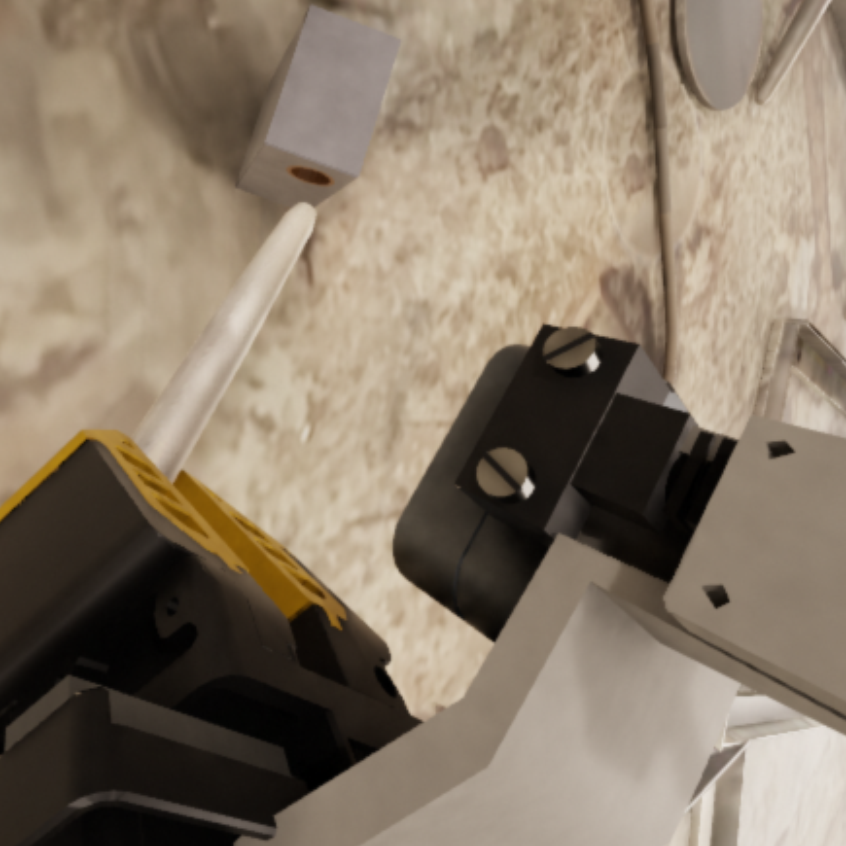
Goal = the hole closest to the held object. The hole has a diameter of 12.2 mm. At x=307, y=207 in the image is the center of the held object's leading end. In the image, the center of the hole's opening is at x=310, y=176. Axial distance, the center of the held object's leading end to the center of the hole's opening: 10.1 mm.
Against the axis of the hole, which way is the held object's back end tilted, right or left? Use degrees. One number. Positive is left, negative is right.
13
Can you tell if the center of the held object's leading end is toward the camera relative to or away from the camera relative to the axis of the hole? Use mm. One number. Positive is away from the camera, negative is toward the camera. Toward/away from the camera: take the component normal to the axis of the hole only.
-2.9
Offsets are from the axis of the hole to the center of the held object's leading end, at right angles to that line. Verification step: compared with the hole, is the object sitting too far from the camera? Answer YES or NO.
NO
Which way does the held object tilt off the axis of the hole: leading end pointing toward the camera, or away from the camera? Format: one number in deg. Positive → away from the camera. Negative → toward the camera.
9
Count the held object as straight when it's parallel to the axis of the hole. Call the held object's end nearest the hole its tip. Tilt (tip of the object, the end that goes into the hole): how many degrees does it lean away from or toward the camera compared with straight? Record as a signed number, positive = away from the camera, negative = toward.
9°
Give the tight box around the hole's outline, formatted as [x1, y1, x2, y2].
[290, 167, 330, 184]
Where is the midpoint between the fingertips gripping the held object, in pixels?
x=140, y=462
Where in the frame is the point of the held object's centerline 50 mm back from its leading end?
x=217, y=351
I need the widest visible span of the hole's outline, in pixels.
41 px
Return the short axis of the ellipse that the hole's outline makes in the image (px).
12 px
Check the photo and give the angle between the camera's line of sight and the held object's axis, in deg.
67 degrees
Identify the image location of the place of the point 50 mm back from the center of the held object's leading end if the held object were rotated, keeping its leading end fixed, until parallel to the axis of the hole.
x=255, y=371
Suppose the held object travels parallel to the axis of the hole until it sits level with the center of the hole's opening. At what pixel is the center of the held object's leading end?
x=318, y=175
